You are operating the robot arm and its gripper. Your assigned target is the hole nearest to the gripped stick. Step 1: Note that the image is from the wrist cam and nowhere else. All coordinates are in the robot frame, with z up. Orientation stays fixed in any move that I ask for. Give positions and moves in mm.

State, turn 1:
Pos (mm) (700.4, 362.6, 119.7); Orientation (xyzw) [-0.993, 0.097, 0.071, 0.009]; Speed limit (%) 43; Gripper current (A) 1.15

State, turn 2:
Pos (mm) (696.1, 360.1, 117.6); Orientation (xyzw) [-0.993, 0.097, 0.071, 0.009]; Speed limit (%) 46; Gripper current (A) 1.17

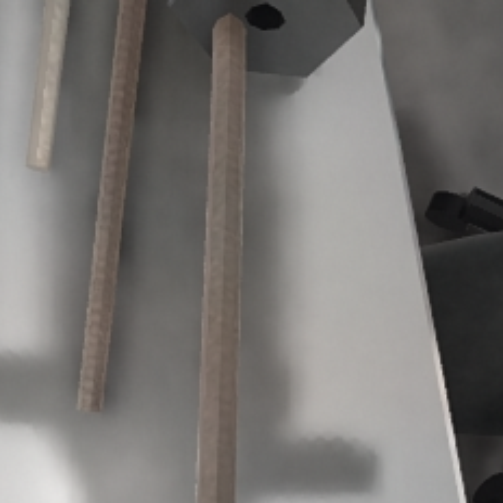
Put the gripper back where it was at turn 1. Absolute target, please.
(700.4, 362.6, 119.7)
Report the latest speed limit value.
46%
